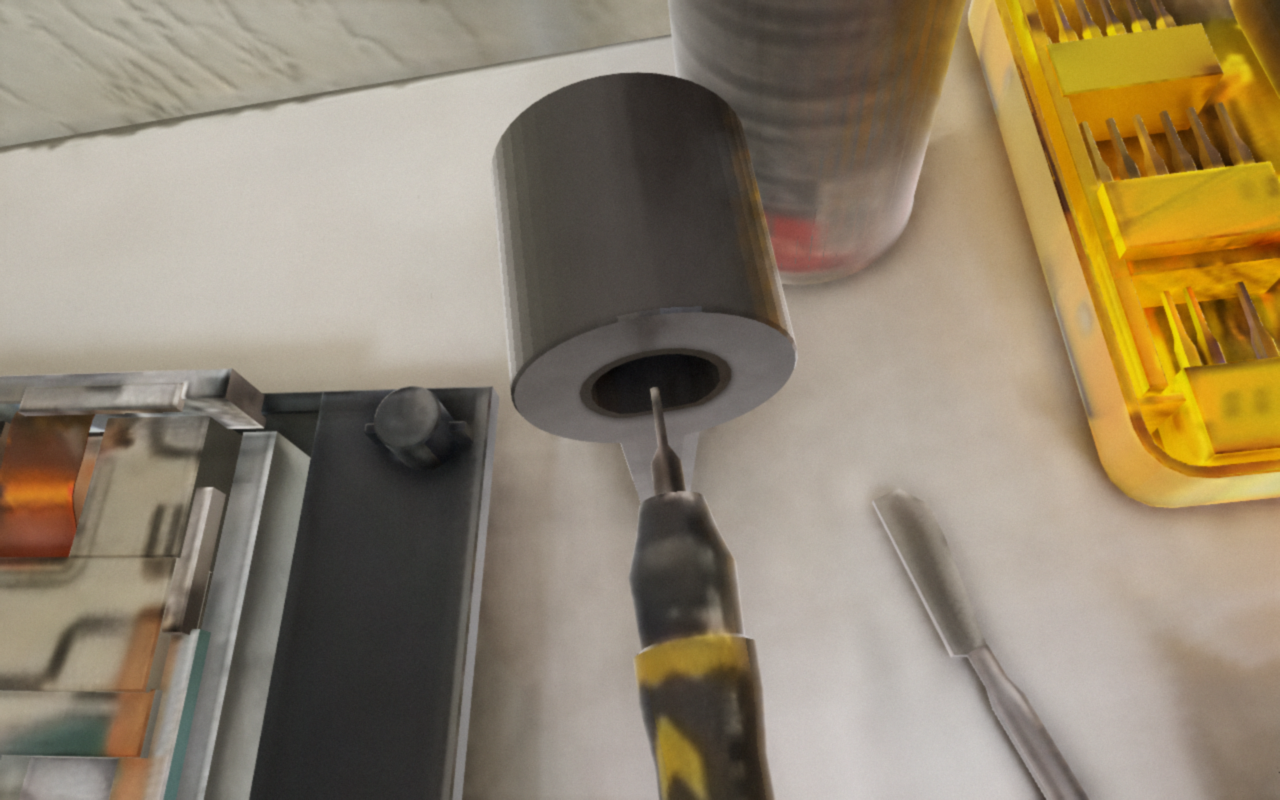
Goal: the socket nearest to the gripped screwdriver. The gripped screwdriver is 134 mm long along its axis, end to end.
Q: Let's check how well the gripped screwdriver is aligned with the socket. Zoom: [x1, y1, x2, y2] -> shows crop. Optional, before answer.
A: [310, 220, 890, 800]
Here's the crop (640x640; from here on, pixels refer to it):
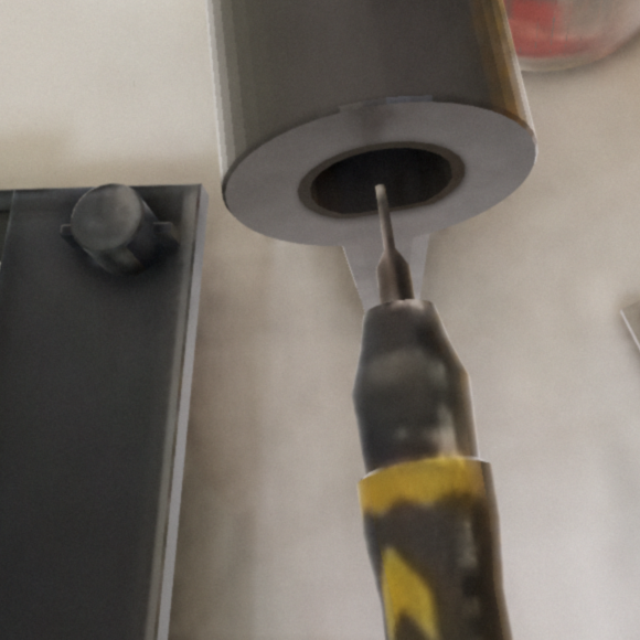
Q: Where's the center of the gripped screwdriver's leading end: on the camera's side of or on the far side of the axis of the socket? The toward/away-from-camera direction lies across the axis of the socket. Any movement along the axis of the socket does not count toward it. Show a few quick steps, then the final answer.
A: Leading end at (380, 186), socket at (381, 183)
Gap along the axis ≈ 1.5 mm
Pushed straight in, it lands at (378, 176)
Its miss has a component of 8.0 px towards the camera
Scale that way ≈ 3.41 px/mm
Offset = 8.0 / 3.41 = 2.3 mm
Final answer: Camera's side
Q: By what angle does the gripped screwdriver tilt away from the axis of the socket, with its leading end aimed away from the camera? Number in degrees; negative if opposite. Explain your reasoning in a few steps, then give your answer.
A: If it were straight, the gripped screwdriver would be seen about 65° from end-on
It's seen about 65° from end-on
Its back end leans 65 - 65 = 0°
Final answer: 0
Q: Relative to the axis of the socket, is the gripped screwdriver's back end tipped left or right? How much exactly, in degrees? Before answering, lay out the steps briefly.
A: Leading end at (380, 186)
50 mm back along its center line: (444, 612)
If it were straight, that would be at (450, 611)
The difference has a component of 6.3 px left
At about 9.53 px/mm, that's 6.3 / 9.53 = 0.7 mm
Its back end leans asin(0.7 / 50) = 1° that way, so its leading end points right
Final answer: 1 degree left
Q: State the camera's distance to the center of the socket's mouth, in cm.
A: 12.9 cm
